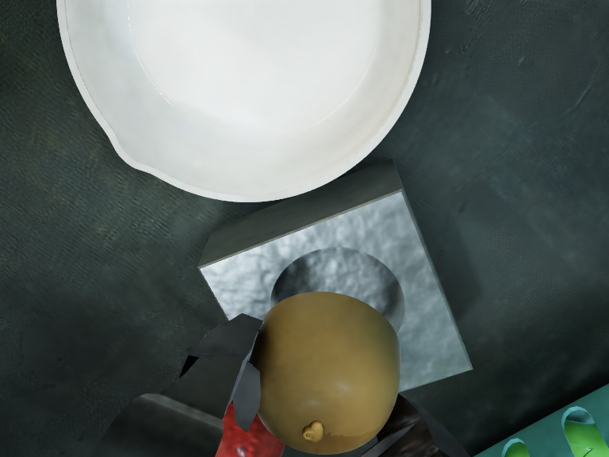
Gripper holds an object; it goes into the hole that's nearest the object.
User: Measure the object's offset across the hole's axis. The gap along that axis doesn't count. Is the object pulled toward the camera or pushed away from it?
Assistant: pulled

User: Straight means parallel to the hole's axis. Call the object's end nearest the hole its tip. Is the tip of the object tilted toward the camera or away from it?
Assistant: toward

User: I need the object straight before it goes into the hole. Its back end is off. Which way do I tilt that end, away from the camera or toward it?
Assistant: Toward the camera.

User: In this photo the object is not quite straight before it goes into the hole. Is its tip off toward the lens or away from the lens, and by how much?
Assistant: Toward the lens, 10°

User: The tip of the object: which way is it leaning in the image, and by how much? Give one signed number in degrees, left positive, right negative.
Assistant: -6°

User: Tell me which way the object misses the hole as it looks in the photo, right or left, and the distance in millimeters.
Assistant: Left, 4 millimeters
